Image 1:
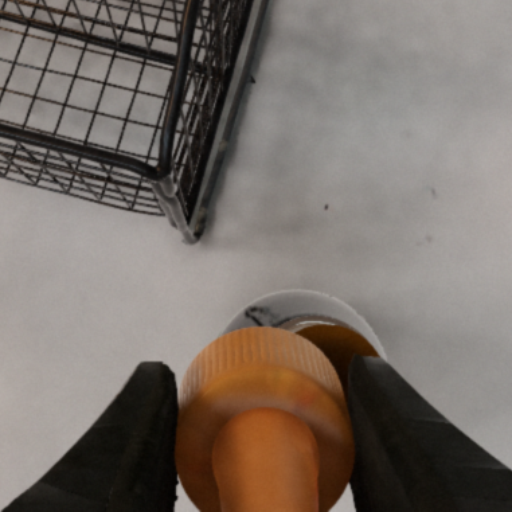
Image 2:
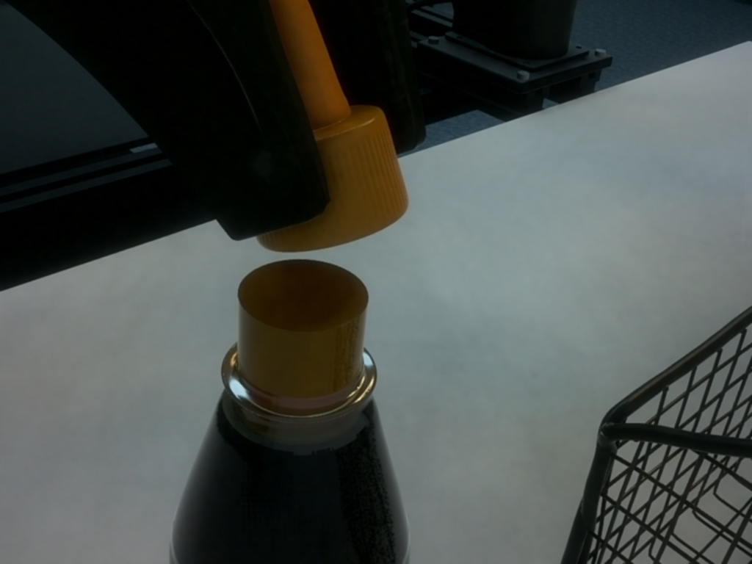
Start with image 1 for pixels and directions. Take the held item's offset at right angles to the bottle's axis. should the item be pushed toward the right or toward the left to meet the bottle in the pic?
toward the right

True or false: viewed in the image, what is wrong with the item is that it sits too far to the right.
False

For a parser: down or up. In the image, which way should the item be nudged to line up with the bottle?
up

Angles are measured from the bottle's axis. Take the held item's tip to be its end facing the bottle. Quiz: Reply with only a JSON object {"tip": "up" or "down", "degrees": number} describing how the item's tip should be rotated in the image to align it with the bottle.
{"tip": "down", "degrees": 21}
